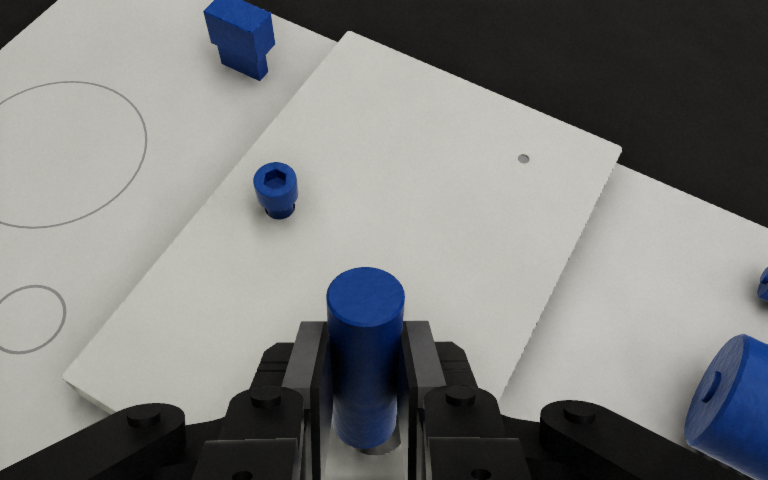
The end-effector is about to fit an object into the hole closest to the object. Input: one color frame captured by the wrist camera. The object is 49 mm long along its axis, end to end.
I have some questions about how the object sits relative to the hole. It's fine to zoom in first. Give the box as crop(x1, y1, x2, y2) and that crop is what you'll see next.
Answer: crop(220, 230, 470, 480)
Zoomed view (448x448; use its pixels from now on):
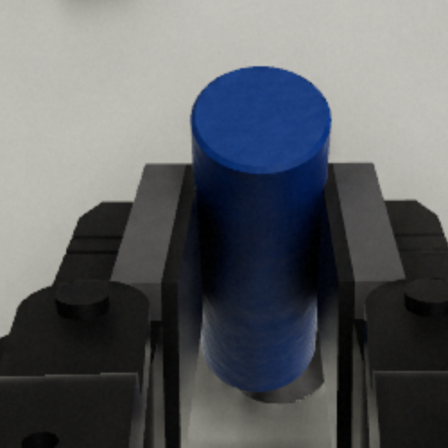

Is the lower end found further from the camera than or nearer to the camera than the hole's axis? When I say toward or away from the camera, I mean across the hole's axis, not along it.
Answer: Nearer

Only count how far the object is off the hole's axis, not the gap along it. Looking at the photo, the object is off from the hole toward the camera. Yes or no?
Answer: Yes

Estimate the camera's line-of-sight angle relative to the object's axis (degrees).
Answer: 31

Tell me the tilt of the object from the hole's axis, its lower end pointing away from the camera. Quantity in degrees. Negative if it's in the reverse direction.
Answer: -15

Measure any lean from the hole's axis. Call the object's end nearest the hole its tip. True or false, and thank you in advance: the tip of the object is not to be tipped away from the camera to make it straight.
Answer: False

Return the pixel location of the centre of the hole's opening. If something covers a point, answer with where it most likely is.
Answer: x=278, y=343

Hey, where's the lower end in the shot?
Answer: x=258, y=341

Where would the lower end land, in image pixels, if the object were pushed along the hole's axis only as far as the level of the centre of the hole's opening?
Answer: x=258, y=353

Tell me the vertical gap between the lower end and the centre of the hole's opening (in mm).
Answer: 6
